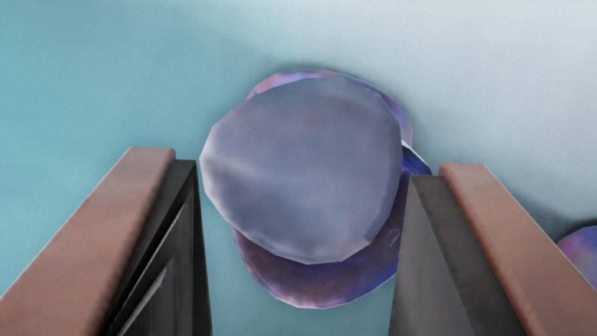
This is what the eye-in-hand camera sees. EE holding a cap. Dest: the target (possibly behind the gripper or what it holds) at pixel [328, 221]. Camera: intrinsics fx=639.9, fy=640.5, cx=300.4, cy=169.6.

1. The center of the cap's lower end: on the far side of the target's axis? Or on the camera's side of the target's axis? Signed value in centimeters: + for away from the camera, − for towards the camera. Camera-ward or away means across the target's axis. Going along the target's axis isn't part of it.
-0.71
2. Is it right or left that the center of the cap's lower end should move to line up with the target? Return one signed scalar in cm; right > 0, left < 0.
+0.18
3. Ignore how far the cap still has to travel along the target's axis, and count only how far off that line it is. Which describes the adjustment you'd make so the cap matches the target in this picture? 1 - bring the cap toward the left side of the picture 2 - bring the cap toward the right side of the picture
2
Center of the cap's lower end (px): (306, 170)
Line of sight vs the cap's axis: 22.3°
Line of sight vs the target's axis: 28.7°
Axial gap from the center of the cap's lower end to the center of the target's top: 0.19 cm
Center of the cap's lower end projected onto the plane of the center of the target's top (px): (305, 162)
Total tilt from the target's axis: 1.7°
